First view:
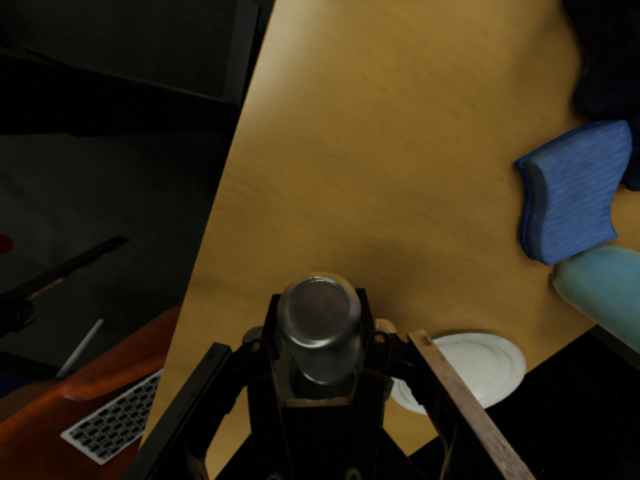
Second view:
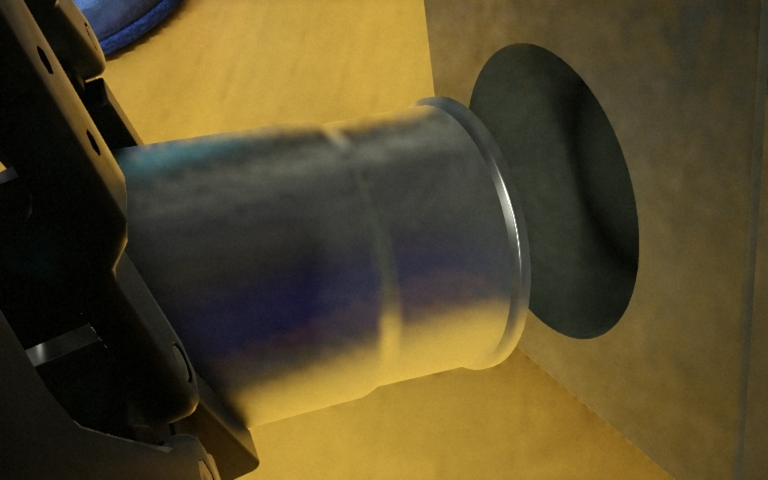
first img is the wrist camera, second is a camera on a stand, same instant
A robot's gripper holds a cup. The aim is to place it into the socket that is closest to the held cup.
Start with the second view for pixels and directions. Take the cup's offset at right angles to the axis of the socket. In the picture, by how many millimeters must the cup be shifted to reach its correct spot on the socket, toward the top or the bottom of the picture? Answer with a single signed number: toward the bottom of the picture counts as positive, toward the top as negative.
-3 mm

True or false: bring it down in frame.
False

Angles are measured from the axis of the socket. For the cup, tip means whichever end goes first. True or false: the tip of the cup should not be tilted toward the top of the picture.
False

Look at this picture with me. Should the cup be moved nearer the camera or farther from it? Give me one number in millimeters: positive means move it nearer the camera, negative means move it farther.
+14 mm

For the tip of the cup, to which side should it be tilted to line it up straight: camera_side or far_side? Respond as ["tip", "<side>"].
["tip", "camera_side"]
